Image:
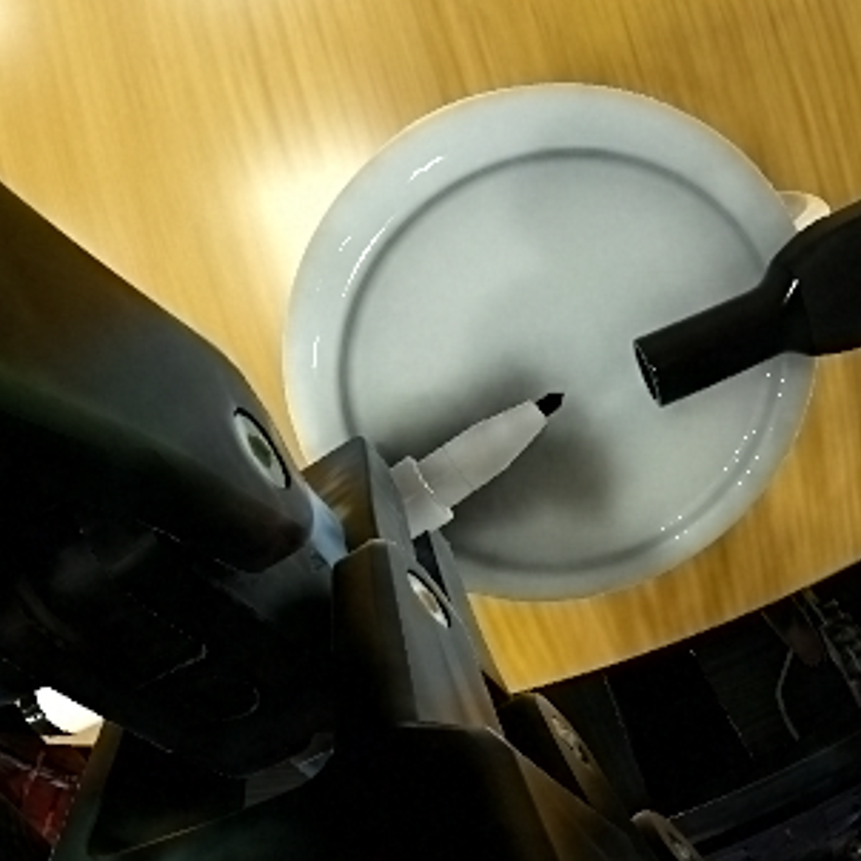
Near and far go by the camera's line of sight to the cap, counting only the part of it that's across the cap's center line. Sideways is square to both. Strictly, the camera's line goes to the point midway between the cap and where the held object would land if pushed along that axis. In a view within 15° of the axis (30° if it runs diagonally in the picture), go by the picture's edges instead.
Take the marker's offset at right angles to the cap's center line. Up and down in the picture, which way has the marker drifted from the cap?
Up
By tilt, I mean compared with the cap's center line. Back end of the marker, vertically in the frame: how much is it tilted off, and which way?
16°, down
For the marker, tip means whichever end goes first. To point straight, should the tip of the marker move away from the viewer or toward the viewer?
toward
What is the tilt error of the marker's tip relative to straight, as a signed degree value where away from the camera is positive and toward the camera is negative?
+5°
